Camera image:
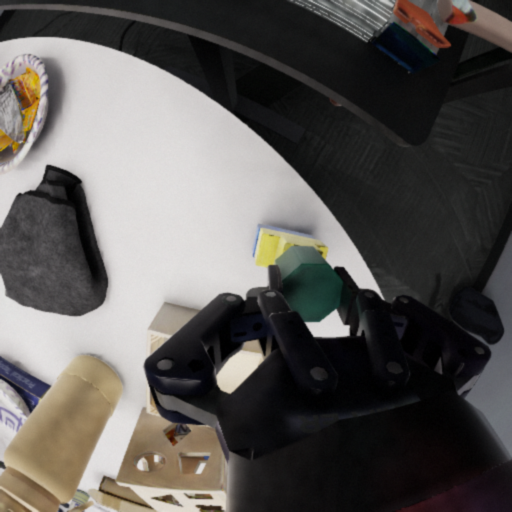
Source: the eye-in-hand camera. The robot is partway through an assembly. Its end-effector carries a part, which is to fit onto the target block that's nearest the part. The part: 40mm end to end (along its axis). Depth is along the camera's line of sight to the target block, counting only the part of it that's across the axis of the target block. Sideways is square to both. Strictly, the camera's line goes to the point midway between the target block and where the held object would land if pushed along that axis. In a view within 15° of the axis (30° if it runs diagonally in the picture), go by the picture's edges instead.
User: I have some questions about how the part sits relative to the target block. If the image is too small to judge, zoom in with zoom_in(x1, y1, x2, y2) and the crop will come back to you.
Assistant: zoom_in(240, 220, 340, 320)
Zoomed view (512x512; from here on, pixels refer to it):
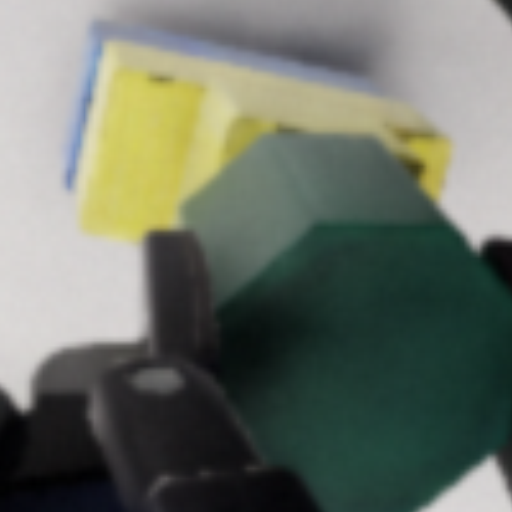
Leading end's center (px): (306, 261)
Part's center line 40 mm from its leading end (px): (365, 382)
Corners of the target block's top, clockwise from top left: (232, 113), (430, 160), (371, 346), (178, 306)
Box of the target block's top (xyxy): [178, 113, 430, 346]
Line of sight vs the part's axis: 22.1 degrees
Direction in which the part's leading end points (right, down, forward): [-0.01, -0.28, 0.96]
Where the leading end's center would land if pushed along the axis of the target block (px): (291, 236)
